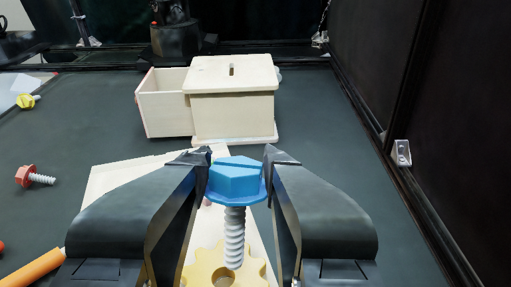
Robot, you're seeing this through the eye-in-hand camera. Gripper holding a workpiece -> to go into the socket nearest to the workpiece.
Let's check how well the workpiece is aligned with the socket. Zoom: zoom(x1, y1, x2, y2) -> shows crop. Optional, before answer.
zoom(180, 167, 300, 287)
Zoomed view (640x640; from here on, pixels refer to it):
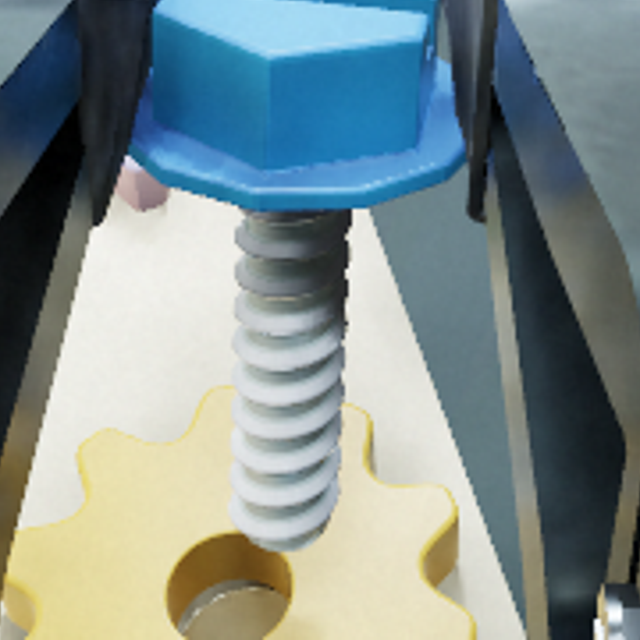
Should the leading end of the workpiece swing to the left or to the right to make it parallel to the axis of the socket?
right
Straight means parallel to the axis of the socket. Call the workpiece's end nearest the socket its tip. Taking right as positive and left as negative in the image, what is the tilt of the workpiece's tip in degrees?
-7°
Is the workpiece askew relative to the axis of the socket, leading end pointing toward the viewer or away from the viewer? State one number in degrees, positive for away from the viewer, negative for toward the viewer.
-15
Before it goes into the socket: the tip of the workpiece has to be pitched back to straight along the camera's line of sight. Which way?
Away from the lens
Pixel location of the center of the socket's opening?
(229, 589)
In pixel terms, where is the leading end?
(283, 515)
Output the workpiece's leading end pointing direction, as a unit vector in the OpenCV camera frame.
[-0.05, 0.94, 0.33]
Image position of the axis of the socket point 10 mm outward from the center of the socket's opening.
(220, 535)
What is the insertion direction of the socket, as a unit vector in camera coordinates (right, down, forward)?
[0.03, 0.82, 0.57]
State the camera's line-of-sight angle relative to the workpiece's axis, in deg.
49°
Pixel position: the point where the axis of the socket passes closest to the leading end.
(218, 520)
